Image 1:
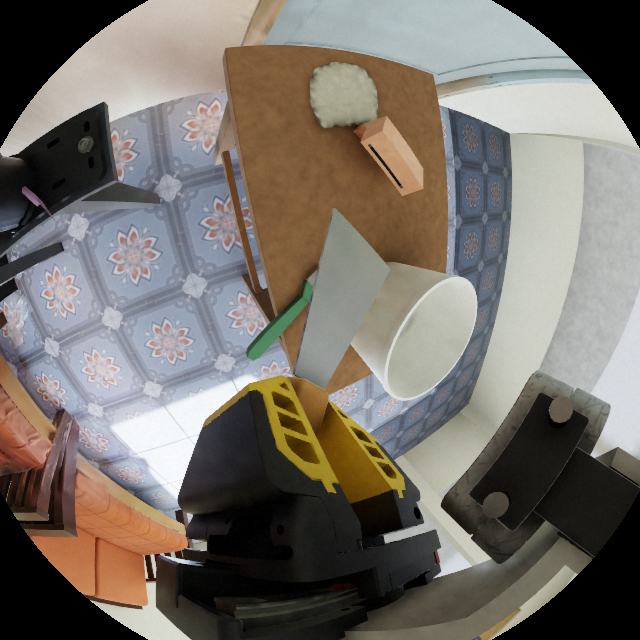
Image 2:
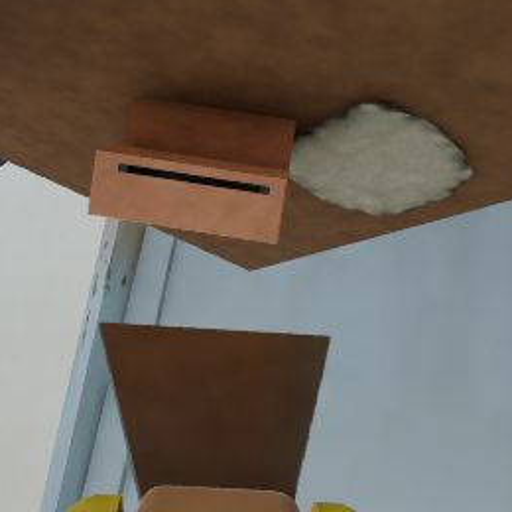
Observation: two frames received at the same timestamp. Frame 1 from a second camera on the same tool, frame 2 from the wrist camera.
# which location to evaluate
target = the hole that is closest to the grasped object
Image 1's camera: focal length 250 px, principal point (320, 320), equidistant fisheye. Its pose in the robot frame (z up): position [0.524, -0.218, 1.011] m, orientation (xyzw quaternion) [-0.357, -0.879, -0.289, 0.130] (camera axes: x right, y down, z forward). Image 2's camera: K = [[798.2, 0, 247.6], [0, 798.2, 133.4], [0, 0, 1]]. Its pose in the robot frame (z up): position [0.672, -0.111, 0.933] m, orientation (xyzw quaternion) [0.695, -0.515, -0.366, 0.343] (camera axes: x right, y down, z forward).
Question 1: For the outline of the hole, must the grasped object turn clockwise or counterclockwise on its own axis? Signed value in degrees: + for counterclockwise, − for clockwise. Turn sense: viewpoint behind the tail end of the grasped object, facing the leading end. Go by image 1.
-4
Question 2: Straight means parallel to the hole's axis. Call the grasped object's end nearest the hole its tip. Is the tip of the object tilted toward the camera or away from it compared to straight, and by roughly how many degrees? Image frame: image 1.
Away from the camera, 4°
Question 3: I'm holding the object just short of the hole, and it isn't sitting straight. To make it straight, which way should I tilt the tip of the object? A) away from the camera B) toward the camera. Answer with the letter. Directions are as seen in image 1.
B
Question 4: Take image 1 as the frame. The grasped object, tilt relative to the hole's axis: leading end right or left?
Right
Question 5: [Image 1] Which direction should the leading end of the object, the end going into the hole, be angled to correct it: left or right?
left
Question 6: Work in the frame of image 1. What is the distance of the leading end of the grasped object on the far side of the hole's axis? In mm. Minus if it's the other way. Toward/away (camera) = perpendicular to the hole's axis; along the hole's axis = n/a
-38.0
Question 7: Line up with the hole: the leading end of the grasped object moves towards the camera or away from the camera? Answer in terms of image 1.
Away
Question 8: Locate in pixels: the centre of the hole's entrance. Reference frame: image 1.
(386, 167)
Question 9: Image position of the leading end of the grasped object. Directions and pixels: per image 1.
(364, 240)
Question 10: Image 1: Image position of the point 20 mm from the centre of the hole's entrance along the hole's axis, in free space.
(384, 175)
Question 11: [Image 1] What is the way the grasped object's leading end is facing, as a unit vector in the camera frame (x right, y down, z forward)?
[0.35, -0.85, 0.40]
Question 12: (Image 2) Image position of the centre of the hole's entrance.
(193, 179)
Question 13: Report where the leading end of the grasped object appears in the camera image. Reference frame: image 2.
(215, 332)
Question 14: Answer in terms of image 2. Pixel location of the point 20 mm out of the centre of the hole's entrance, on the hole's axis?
(187, 182)
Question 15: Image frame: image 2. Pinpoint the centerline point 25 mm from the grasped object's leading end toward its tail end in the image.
(215, 362)
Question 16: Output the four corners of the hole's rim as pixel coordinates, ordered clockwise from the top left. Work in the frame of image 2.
(127, 165), (260, 185), (259, 193), (126, 172)
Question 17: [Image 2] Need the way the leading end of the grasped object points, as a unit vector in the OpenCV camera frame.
[-0.04, -0.04, 1.00]
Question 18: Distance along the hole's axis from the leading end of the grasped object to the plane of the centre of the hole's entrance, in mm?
158.8 mm
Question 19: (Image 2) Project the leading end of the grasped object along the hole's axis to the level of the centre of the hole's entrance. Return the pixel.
(250, 238)
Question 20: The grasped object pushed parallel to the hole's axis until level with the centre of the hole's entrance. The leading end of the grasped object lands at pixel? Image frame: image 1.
(388, 139)
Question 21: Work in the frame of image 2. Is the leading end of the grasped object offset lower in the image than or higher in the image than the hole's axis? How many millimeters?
27.4 mm lower
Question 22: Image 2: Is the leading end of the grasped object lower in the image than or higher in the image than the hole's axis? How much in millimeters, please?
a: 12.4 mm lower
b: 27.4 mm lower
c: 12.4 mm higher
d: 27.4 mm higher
b
